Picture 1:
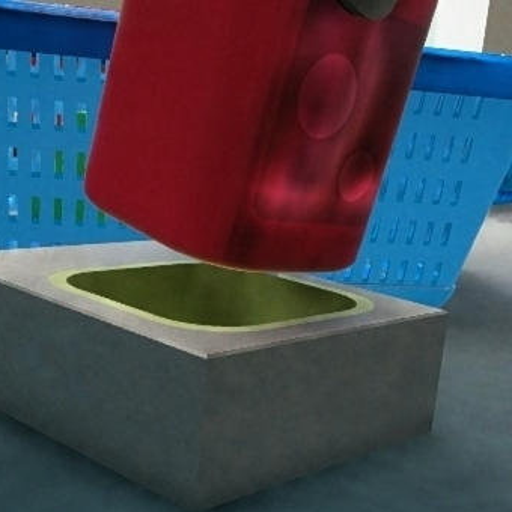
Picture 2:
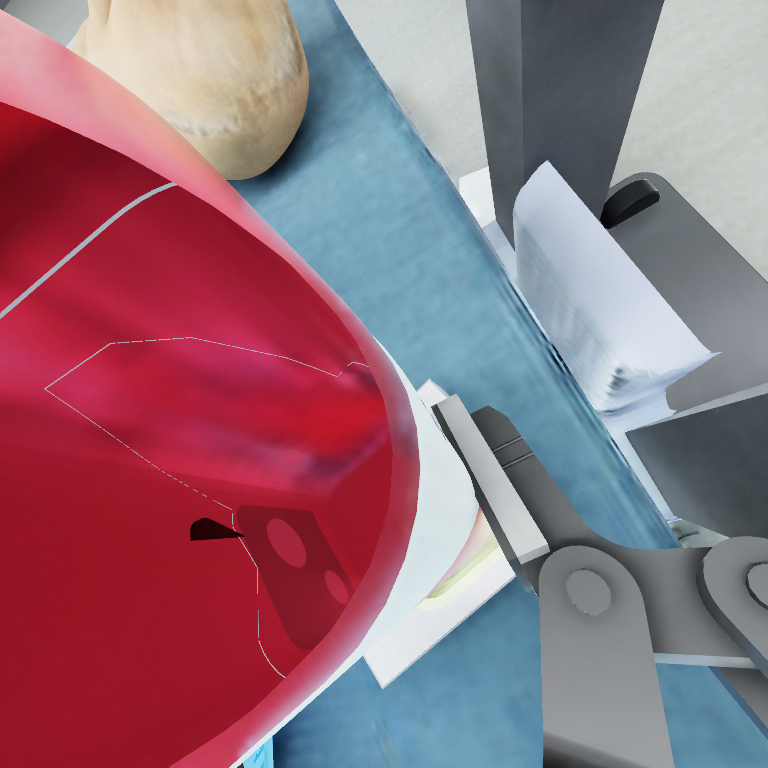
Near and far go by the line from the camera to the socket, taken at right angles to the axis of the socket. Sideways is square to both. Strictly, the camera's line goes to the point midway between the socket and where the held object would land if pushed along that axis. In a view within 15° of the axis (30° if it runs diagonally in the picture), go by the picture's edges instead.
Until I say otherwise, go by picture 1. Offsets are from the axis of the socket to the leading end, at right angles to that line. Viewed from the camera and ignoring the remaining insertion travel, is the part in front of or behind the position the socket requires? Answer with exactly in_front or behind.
behind
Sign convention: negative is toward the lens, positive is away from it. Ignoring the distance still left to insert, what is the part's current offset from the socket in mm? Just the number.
5.0
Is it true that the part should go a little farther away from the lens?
No
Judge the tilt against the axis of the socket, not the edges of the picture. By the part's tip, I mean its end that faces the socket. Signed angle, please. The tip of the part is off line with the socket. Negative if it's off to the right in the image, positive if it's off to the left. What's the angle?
10.2°
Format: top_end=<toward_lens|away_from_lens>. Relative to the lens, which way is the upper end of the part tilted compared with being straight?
top_end=toward_lens
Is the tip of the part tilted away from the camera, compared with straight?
Yes
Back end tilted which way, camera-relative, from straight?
Toward the camera.
